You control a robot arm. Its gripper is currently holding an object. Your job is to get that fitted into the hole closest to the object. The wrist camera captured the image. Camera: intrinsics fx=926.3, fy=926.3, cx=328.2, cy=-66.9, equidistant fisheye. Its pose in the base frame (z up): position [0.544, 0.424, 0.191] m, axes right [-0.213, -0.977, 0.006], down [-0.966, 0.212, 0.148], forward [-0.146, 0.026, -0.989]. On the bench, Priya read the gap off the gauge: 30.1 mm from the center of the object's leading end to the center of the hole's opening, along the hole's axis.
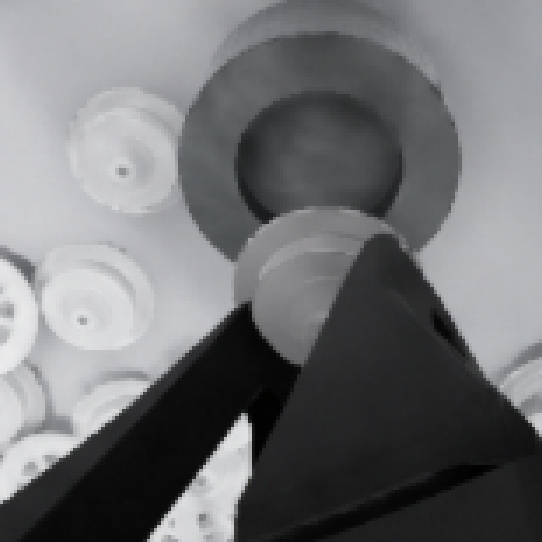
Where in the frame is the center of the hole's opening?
(319, 170)

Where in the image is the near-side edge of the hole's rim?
(318, 90)

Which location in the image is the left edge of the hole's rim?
(234, 169)

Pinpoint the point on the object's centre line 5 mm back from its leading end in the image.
(326, 304)

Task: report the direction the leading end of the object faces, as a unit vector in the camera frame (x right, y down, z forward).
[0.04, -0.19, 0.98]

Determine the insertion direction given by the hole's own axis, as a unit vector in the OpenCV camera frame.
[-0.01, -0.15, 0.99]

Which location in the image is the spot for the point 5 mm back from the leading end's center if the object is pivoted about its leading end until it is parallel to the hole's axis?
(328, 303)

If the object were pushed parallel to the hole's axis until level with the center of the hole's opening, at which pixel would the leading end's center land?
(327, 201)

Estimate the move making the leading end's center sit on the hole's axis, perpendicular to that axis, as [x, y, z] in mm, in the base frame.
[6.4, 0.1, 0.0]

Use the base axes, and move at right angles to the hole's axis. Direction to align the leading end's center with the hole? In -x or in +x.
+x

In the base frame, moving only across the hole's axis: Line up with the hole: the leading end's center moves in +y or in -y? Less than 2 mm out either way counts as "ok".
ok

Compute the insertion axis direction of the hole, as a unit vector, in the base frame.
[0.00, 0.00, -1.00]

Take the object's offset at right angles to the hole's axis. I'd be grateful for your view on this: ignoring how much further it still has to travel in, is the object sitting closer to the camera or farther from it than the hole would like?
farther

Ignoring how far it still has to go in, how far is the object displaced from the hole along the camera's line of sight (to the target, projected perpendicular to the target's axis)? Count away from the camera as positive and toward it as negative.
+6.2 mm

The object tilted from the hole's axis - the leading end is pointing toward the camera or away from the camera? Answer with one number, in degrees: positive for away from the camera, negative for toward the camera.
-2

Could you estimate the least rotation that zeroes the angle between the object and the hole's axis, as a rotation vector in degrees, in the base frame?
[3, 2, 0]
